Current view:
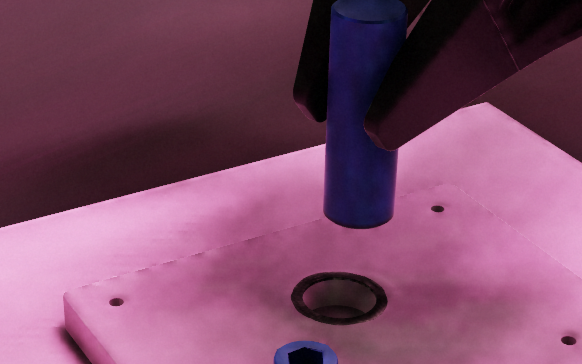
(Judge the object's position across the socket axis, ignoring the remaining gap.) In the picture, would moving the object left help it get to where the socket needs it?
Yes

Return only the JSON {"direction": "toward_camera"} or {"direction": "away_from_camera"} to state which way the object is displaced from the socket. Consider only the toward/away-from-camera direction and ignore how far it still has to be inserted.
{"direction": "away_from_camera"}

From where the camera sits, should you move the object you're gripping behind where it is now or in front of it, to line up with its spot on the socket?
In front
